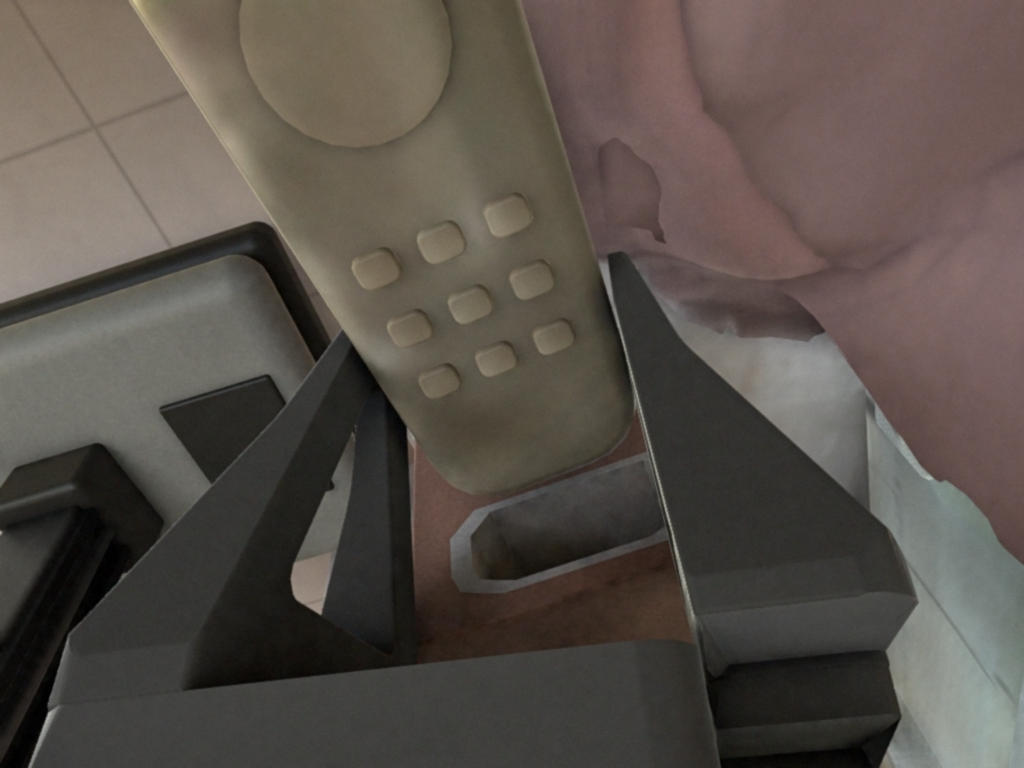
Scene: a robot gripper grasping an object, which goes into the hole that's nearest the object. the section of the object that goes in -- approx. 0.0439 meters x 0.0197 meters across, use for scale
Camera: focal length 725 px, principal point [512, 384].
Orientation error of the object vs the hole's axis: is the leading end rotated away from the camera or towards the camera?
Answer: away
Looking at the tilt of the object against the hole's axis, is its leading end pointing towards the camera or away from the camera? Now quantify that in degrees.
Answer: 4.7 deg away
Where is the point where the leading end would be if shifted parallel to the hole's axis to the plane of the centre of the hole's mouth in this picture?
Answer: [560, 485]
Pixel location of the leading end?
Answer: [549, 459]
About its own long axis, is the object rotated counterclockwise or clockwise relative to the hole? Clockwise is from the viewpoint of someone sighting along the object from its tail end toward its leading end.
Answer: counterclockwise
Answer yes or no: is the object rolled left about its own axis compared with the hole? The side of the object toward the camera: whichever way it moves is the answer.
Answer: no
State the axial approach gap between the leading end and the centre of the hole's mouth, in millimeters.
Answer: 7.9
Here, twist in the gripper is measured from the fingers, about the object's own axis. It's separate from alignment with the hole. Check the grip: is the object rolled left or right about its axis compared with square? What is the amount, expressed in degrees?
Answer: 11.1 deg right
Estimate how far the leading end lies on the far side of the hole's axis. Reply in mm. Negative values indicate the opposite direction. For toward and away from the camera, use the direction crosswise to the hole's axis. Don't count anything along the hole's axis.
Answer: 11.1
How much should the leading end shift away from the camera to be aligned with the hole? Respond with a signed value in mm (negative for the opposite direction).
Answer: -11.1
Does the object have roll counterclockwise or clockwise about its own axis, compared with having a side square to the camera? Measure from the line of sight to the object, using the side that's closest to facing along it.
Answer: clockwise
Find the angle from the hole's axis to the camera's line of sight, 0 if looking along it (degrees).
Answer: 45.0
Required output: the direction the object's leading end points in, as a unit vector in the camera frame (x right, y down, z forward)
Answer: [0.33, 0.71, 0.62]
